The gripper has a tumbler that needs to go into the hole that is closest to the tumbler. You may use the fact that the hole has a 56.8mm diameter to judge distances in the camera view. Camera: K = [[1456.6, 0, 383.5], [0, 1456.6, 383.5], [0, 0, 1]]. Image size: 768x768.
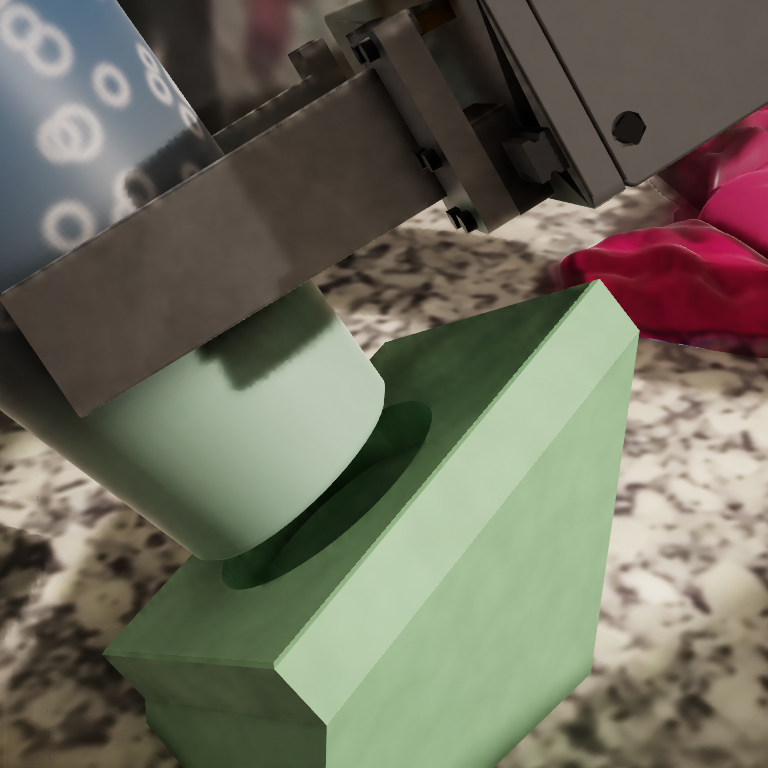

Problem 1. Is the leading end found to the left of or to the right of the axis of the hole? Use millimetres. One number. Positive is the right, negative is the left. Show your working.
Leading end at x=294, y=471, hole at x=325, y=491
Gap along the axis ≈ 7.1 mm
Pushed straight in, it lands at x=315, y=495
Its miss has a component of 9.6 px to the left
Scale that way ≈ 4.73 px/mm
Offset = 9.6 / 4.73 = 2.0 mm
So: -2.0
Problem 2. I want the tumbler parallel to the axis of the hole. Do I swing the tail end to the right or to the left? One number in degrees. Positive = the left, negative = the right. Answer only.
-3
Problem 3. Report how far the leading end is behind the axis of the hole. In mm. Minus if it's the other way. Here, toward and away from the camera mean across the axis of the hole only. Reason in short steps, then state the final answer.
Leading end at x=294, y=471, hole at x=325, y=491
Gap along the axis ≈ 7.1 mm
Pushed straight in, it lands at x=315, y=495
Its miss has a component of 3.9 px away from the viewer
Scale that way ≈ 1.38 px/mm
Offset = 3.9 / 1.38 = 2.8 mm
So: 2.8
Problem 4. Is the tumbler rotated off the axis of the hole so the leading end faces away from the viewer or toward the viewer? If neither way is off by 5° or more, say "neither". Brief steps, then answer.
If it were straight, the tumbler would be seen about 74° from end-on
It's seen about 74° from end-on
Its tail end leans 74 - 74 = 0°
So: neither
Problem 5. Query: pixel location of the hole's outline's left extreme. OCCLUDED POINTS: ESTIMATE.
x=223, y=582
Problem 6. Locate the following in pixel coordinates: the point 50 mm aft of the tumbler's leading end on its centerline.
x=128, y=300
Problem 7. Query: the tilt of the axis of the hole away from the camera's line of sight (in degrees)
73°
